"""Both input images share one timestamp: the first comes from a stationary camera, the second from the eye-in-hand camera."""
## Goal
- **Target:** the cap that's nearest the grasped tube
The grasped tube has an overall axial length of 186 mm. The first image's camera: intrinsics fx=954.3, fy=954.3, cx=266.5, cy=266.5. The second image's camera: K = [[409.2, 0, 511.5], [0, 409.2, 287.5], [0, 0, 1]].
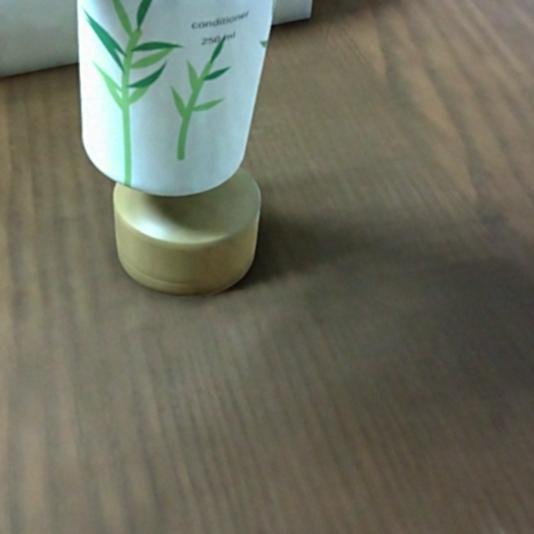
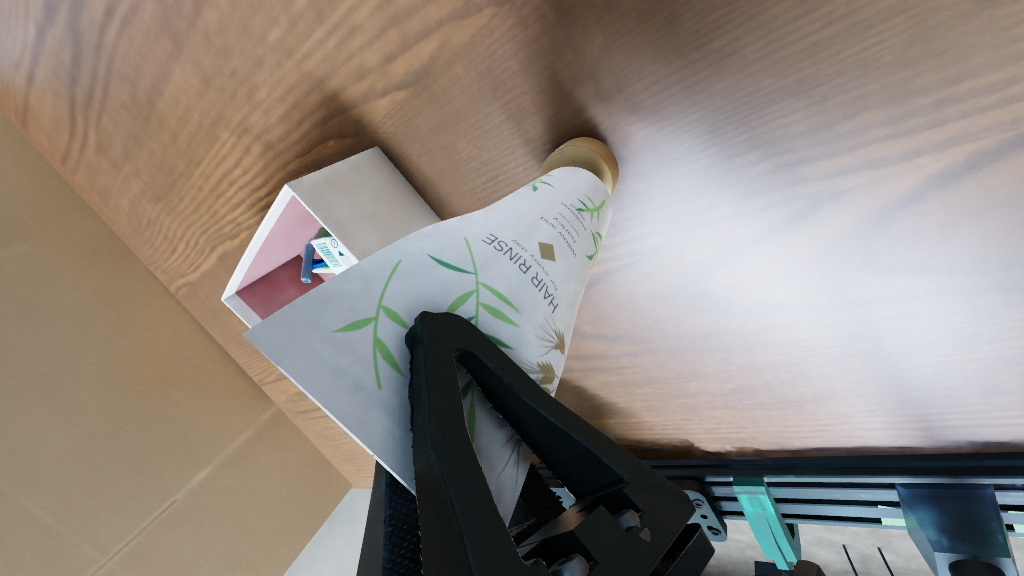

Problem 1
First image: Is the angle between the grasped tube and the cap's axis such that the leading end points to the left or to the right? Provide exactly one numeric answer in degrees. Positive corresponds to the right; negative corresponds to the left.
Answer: -5
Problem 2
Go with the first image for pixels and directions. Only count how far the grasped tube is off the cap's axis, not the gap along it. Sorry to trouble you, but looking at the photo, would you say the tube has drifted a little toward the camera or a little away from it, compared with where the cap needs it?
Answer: toward
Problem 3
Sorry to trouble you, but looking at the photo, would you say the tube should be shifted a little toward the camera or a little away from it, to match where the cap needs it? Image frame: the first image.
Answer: away
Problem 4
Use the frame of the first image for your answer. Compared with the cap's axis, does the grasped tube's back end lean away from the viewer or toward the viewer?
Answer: toward
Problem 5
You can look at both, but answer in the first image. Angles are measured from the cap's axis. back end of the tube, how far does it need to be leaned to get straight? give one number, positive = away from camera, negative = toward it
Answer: +5°
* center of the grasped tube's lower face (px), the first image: [164, 142]
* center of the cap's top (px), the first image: [187, 193]
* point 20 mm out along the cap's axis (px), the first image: [188, 143]
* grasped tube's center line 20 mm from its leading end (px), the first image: [169, 90]
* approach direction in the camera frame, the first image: [-0.07, 0.72, 0.69]
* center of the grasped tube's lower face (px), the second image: [570, 208]
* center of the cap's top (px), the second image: [574, 184]
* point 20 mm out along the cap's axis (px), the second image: [564, 196]
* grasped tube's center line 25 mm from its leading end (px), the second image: [560, 221]
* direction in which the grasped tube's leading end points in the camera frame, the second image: [0.35, -0.45, 0.82]
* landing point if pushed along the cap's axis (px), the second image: [580, 195]
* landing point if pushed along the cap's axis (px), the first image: [164, 197]
